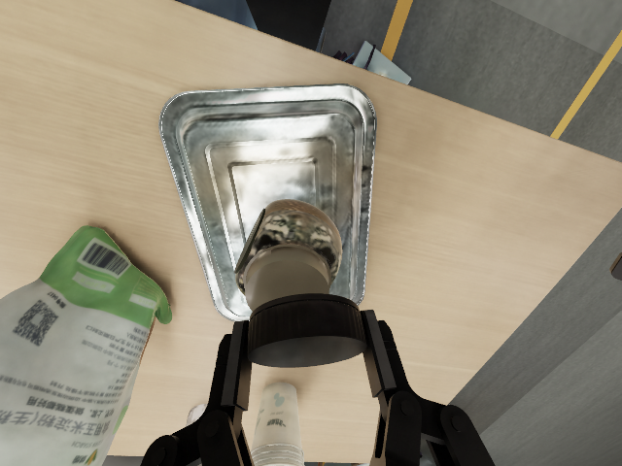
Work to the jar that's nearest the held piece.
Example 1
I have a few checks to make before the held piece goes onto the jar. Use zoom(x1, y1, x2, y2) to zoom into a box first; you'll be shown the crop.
zoom(200, 180, 420, 400)
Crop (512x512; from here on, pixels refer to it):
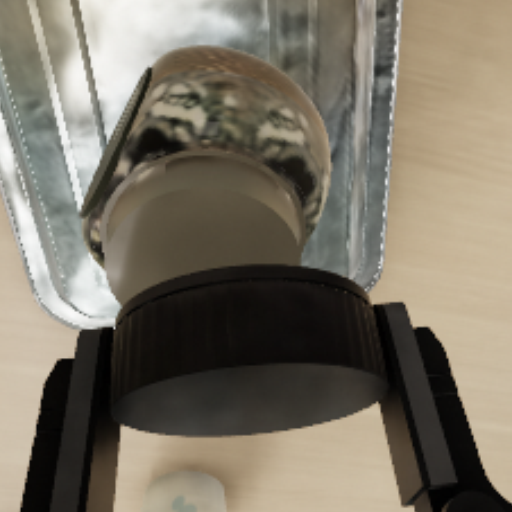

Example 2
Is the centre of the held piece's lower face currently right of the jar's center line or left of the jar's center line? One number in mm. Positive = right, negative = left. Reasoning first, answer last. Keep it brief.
Leading end at (245, 321), jar at (203, 269)
Gap along the axis ≈ 19.3 mm
Pushed straight on, it lands at (241, 268)
Its miss has a component of 38.0 px right
Scale that way ≈ 3.55 px/mm
Offset = 38.0 / 3.55 = 10.7 mm
Answer: +10.7

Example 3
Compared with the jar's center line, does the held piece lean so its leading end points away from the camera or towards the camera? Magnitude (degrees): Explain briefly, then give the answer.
If it were straight, the held piece would be seen about 47° from end-on
It's seen about 70° from end-on
Its rear end leans 70 - 47 = 23° away from the camera, so its leading end points towards the camera
Answer: towards, 23 degrees
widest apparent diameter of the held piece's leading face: 256 px
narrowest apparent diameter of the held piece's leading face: 96 px
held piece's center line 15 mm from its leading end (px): (249, 385)
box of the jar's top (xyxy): [103, 187, 301, 339]
